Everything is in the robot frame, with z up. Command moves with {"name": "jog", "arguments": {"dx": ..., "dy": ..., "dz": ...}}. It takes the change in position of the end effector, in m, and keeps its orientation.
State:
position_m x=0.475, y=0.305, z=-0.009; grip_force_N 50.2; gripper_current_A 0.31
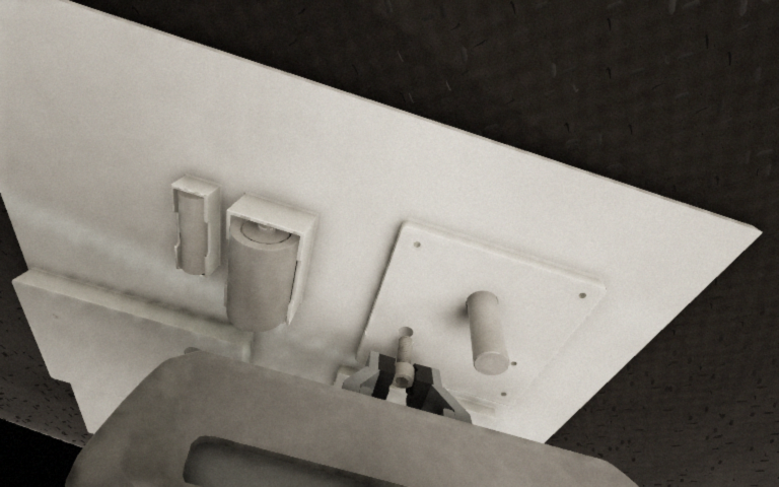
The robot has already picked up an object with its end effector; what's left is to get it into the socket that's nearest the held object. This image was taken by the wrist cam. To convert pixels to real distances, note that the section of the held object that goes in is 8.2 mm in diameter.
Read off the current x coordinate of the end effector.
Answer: 0.475
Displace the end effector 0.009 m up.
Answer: {"name": "jog", "arguments": {"dx": 0.000, "dy": 0.000, "dz": 0.009}}
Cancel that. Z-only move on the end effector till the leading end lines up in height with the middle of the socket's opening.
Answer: {"name": "jog", "arguments": {"dx": 0.000, "dy": 0.000, "dz": -0.003}}
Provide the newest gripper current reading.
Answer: 0.31 A
